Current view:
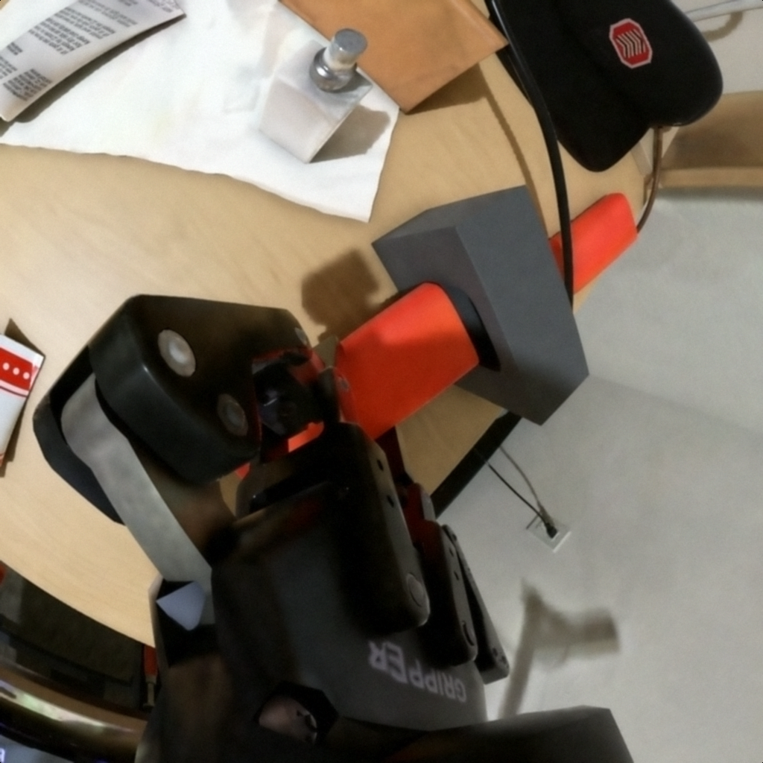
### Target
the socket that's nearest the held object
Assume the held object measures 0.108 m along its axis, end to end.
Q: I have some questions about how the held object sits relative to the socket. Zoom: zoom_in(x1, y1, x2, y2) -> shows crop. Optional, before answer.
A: zoom_in(310, 220, 600, 510)
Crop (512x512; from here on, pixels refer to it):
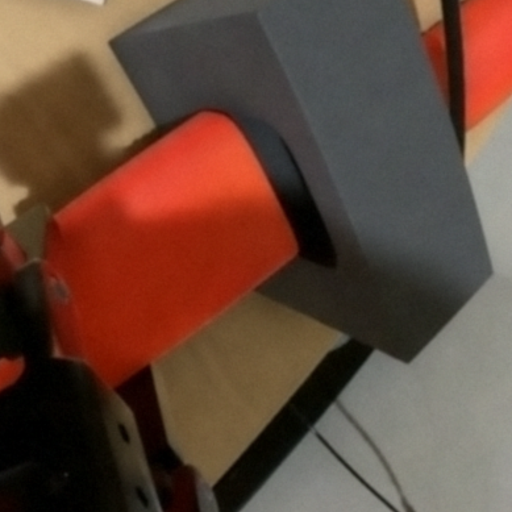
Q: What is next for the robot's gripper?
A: Tilt the held object's back end 4 deg towards the camera, pivoting on its leading end. Move the held object 7 mm down in the image and 5 mm towards the camera. Then guide it straight in.
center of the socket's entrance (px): [285, 194]
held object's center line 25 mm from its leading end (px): [169, 243]
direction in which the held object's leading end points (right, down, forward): [0.80, -0.59, 0.11]
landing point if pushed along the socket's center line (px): [259, 176]
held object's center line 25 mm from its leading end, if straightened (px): [172, 244]
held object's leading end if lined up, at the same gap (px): [277, 200]
